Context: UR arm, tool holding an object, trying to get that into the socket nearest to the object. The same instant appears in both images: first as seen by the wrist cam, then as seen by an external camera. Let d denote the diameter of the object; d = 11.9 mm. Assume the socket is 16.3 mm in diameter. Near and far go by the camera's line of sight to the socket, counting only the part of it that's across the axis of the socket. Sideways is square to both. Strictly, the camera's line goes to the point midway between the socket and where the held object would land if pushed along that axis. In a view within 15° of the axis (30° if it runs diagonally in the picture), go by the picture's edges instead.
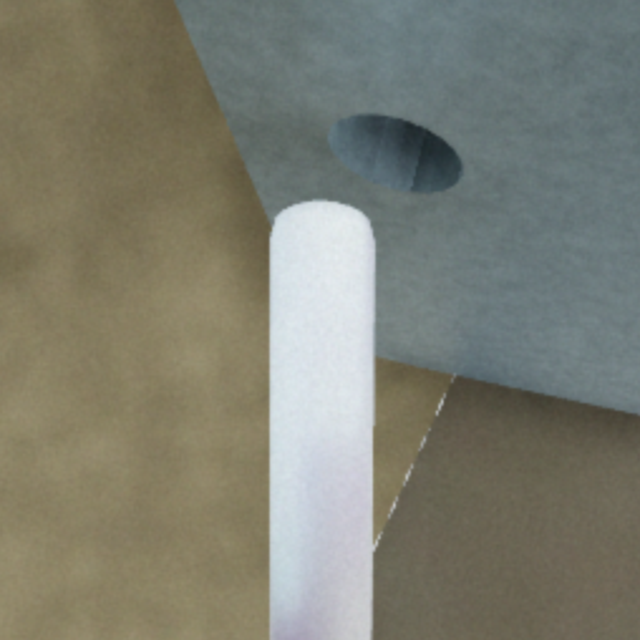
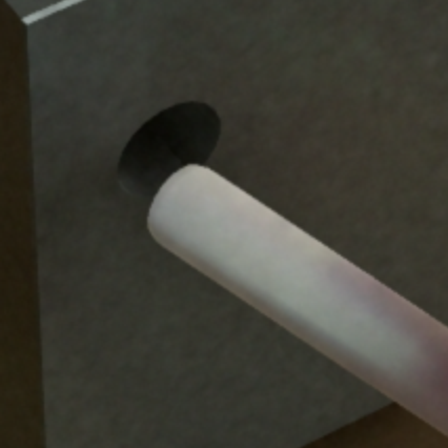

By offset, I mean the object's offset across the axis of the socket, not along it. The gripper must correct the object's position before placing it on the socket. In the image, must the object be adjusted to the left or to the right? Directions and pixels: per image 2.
To the right

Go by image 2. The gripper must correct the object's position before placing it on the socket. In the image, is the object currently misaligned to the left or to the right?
To the left

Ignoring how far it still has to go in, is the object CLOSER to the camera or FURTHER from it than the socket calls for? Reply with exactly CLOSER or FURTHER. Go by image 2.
CLOSER

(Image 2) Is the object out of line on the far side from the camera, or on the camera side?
On the camera side, 5.4 mm.

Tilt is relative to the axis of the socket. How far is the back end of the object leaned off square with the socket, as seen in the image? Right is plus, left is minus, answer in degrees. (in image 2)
14°

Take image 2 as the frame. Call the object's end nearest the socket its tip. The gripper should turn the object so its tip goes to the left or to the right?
So the tip goes to the right.
